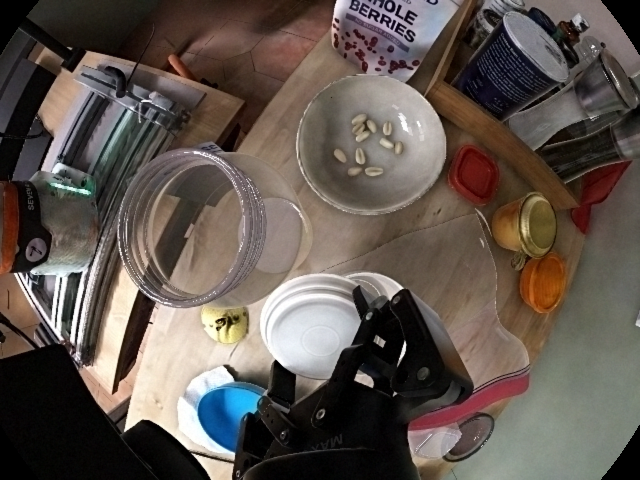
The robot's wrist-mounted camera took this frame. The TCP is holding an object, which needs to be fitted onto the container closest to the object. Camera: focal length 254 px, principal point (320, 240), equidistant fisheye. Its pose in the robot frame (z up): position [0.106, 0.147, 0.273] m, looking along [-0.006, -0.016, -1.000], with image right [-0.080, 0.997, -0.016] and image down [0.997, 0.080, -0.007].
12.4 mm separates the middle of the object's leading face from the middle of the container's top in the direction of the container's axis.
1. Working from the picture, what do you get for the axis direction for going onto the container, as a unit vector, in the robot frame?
[0.00, 0.00, -1.00]
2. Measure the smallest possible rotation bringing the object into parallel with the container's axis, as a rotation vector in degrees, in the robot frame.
[-1, -13, 0]
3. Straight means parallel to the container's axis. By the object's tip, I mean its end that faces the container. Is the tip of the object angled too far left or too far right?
Too far right
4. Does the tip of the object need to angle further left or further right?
Further left
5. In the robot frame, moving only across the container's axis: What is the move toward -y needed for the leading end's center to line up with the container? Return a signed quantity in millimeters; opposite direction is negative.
-35.2
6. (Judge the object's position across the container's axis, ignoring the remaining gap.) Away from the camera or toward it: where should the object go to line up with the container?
Away from it
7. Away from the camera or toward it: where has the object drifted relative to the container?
Toward it
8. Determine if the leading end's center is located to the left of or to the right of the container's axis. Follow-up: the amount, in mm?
Left, 34.2 mm
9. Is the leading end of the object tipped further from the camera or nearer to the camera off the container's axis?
Nearer
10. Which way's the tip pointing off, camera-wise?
Toward the camera.
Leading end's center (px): (322, 332)
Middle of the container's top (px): (364, 327)
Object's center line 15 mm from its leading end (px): (321, 343)
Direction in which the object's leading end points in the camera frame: [0.04, -0.21, 0.98]
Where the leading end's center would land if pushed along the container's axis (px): (322, 327)
